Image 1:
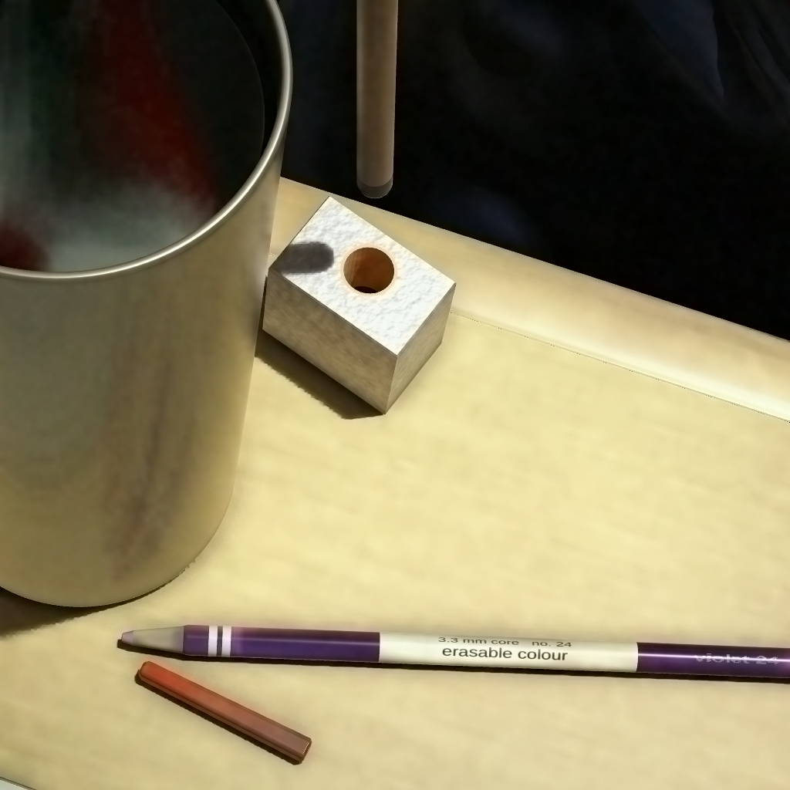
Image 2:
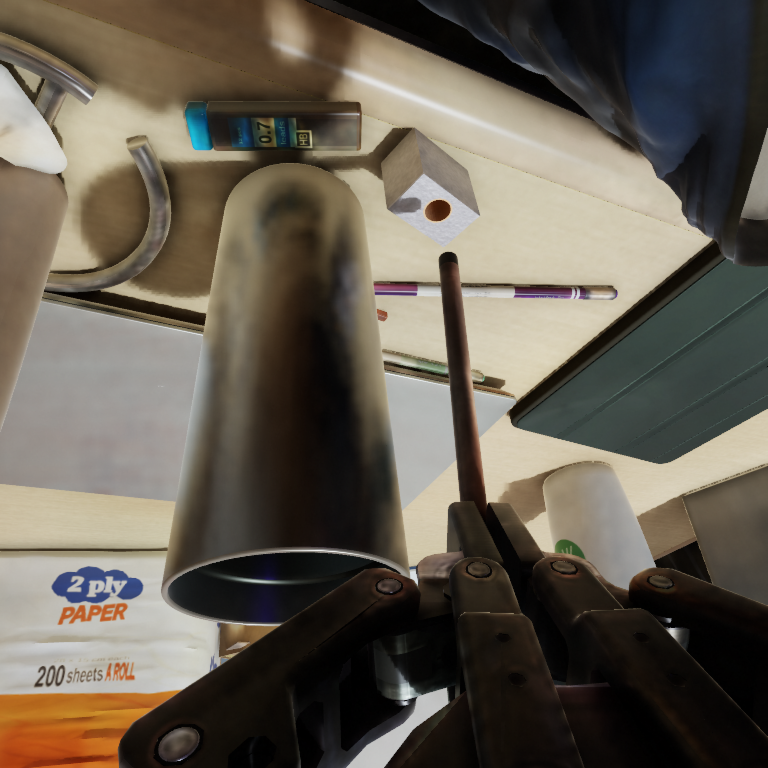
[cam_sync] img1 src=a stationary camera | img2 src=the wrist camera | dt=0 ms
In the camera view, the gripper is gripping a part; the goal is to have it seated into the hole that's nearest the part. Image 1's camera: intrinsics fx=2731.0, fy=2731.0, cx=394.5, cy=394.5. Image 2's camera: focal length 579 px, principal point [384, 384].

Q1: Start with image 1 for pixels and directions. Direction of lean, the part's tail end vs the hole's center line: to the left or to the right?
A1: left
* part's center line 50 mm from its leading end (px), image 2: [457, 354]
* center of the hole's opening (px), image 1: [368, 270]
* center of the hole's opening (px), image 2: [437, 210]
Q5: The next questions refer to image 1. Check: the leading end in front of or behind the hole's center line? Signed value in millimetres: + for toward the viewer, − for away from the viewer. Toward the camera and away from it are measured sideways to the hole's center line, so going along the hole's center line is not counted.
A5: -4
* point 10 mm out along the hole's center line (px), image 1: [372, 251]
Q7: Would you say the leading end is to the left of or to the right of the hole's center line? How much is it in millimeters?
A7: left, 2 mm
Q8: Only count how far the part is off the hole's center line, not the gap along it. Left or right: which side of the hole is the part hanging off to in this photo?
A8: left
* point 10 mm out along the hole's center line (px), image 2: [440, 225]
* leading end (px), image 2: [447, 257]
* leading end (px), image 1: [374, 184]
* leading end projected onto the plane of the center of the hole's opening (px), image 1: [362, 253]
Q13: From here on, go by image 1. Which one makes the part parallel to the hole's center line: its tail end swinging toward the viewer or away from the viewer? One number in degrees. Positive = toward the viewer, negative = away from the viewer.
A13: -2
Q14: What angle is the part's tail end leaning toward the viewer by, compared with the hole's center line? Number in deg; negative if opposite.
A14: 2
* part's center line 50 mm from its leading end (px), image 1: [376, 75]
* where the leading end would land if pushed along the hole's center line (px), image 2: [436, 203]
